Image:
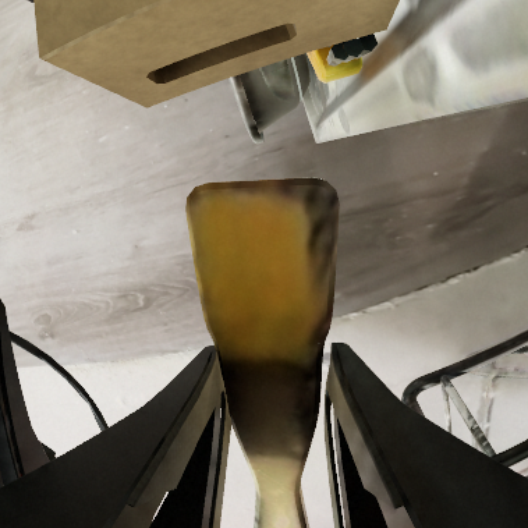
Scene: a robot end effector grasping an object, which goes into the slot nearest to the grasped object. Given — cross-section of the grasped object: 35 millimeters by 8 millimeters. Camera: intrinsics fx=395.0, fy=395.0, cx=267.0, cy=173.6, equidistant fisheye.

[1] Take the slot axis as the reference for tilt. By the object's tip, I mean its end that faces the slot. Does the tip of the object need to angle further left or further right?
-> Further left
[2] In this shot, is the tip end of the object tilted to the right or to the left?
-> It's tilted to the right.
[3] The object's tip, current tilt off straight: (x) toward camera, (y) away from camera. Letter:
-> x
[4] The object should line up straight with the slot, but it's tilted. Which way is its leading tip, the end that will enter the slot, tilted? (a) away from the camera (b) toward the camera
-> b
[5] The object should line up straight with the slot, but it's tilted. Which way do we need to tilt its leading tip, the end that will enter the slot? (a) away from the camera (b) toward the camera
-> a
